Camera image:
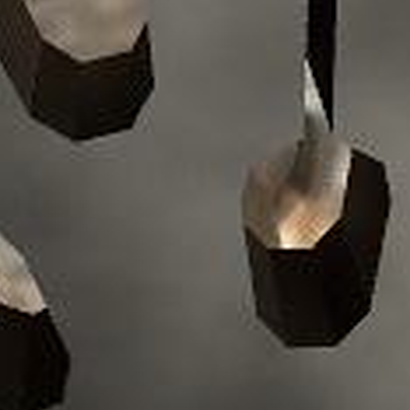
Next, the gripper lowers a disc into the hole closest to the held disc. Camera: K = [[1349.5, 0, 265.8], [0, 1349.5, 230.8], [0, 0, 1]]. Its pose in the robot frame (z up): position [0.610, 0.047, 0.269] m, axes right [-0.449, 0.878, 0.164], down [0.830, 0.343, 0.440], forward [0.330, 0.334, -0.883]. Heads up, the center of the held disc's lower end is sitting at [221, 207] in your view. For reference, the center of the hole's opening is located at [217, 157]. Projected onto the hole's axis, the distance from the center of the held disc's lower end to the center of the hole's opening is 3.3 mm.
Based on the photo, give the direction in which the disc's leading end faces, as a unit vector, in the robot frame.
[-0.05, 0.06, -1.00]
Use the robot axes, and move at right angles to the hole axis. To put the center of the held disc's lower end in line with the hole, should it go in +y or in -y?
-y
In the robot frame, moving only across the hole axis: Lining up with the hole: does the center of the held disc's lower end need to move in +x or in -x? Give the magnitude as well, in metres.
0.0050 m -x
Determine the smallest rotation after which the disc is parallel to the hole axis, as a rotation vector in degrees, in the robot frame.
[-3, -3, 0]
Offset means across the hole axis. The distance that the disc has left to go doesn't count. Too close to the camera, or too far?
Too far.
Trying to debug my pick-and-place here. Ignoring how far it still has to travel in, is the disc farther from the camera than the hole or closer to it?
Farther
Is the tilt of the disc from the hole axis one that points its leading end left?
No
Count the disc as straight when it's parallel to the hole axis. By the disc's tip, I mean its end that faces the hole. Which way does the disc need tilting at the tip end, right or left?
Left
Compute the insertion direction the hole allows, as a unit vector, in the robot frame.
[0.00, 0.00, -1.00]
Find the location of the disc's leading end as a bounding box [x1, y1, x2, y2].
[169, 160, 272, 253]
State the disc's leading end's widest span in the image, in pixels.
103
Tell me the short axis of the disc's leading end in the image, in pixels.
91
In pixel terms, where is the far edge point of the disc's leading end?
[235, 251]
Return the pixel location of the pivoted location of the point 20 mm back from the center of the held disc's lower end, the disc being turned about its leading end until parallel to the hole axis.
[244, 281]
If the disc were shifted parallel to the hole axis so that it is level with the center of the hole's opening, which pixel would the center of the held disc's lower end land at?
[217, 197]
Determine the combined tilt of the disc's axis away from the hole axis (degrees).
4
